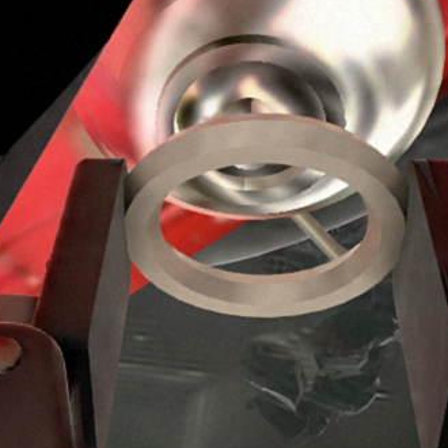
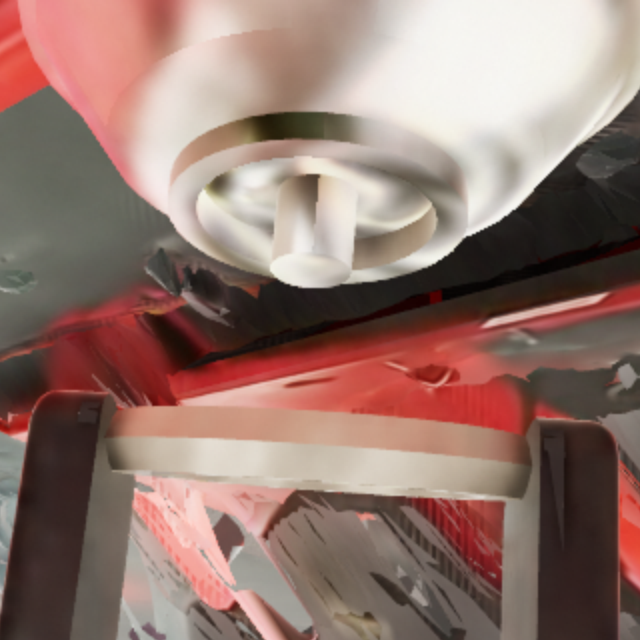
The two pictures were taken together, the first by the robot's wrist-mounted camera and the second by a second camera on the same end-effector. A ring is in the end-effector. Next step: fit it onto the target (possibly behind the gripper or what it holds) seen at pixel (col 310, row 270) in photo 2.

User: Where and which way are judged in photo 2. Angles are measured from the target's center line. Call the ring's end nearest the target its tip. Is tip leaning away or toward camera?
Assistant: toward
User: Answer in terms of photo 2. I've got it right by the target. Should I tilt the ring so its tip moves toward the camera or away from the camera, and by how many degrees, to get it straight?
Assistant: Tip away from the camera, 14°
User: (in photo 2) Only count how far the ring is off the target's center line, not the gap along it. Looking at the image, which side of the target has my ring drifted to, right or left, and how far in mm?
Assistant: Right, 2.0 mm
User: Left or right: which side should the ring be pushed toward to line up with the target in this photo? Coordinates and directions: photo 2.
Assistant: left
